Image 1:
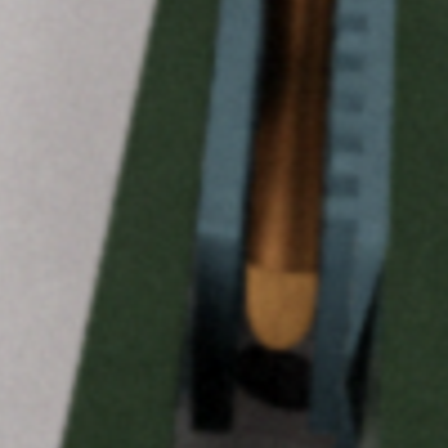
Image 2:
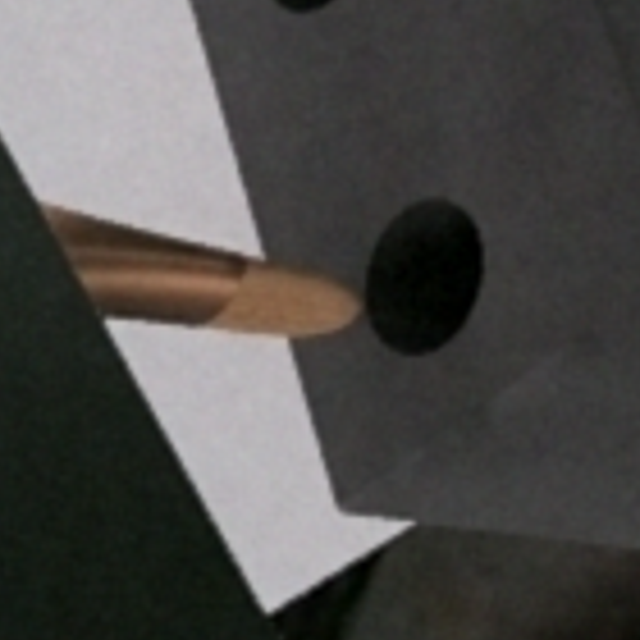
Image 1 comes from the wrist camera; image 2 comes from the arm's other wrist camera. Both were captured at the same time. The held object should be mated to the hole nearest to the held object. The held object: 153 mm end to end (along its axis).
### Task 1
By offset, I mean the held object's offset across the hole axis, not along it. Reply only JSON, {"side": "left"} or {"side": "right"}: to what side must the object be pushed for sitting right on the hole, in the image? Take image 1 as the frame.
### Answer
{"side": "right"}

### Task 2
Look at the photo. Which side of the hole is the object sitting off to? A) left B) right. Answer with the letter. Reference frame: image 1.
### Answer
A

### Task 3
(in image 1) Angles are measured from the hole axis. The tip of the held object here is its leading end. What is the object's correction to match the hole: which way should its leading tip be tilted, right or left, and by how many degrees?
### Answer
Left, 14 degrees

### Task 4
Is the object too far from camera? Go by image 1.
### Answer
No

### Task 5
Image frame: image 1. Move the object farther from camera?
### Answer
Yes

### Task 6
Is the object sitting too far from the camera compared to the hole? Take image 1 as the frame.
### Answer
No

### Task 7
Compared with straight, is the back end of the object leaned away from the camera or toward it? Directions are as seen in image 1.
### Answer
Away from the camera
